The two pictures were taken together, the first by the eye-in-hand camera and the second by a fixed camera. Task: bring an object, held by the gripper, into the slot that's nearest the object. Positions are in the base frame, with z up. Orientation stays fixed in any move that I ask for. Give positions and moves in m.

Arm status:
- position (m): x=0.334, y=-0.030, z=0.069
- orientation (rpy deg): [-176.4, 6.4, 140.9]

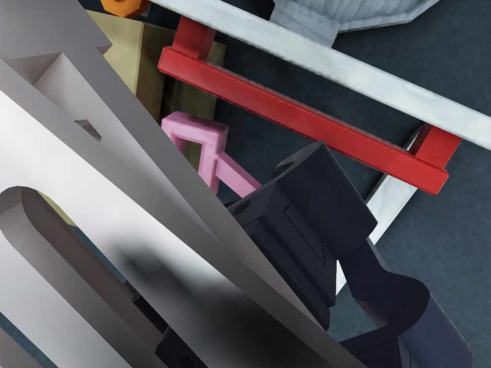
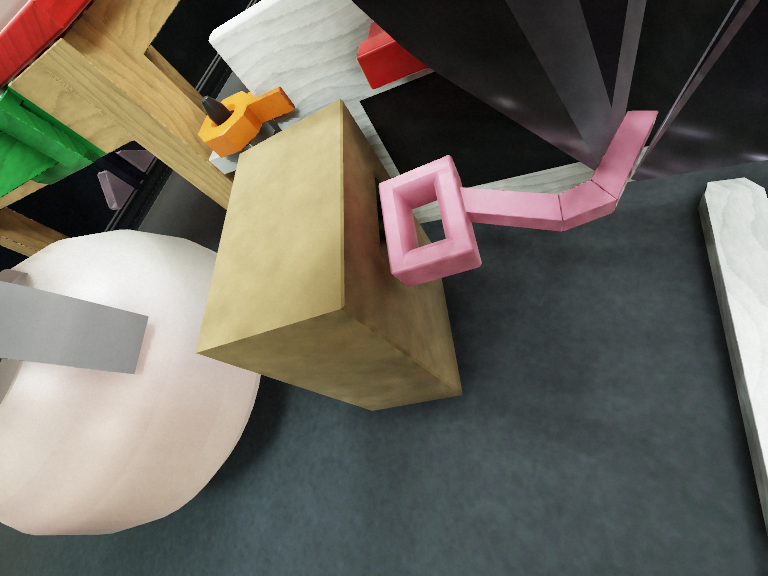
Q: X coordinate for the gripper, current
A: 0.334 m
